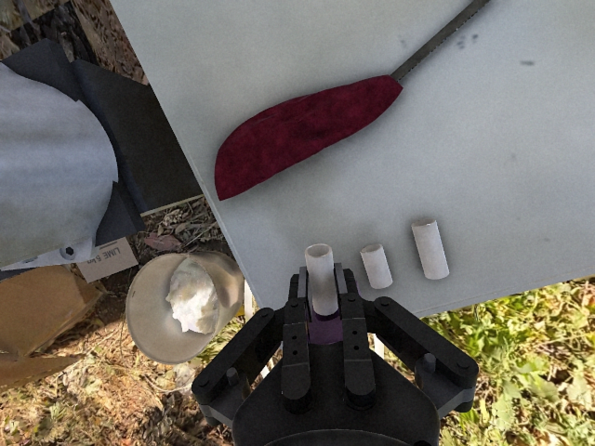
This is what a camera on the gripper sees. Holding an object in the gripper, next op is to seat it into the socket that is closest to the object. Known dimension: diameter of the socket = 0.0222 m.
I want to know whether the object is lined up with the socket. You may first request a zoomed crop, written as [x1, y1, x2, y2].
[240, 230, 380, 370]
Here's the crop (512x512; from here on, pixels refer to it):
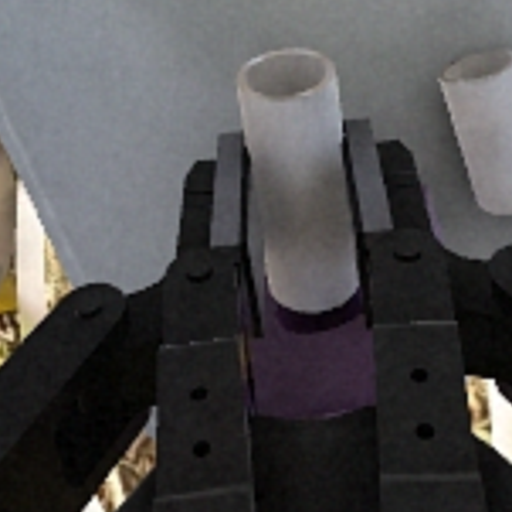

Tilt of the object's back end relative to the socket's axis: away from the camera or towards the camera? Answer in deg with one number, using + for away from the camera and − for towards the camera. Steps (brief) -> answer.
If it were straight, the object would be seen about 62° from end-on
It's seen about 49° from end-on
Its back end leans 62 - 49 = 13° towards the camera, so its leading end points away from the camera
Answer: -13

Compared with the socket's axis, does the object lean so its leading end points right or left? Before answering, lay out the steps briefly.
Leading end at x=313, y=279
50 mm back along its center line: x=285, y=73
If it were straight, that would be at x=239, y=61
The difference has a component of 38.9 px right
At about 5.09 px/mm, that's 38.9 / 5.09 = 7.6 mm
Its back end leans asin(7.6 / 50) = 9° that way, so its leading end points left
Answer: Left
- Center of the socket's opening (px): x=324, y=301
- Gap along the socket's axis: 6.5 mm
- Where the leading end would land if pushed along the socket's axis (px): x=323, y=306
